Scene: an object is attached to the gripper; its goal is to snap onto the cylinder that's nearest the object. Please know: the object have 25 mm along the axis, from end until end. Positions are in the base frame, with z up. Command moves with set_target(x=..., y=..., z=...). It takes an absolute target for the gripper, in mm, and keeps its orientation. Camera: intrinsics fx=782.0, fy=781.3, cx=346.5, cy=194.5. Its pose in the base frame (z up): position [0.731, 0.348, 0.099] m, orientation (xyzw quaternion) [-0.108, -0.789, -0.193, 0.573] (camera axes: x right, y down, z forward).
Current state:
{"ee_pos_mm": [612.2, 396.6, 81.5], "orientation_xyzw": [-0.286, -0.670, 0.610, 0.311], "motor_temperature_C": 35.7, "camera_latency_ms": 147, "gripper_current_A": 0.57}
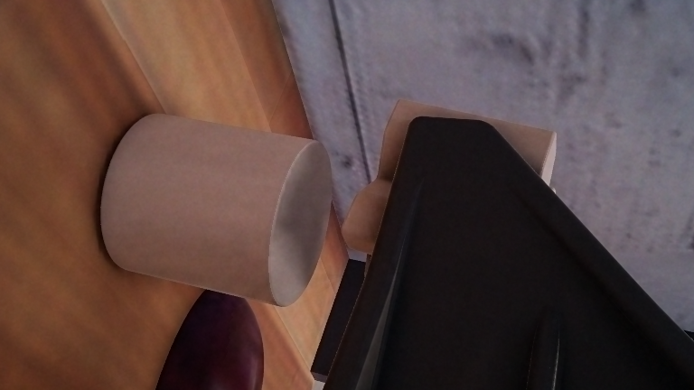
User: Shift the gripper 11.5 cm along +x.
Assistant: set_target(x=727.2, y=396.6, z=81.5)
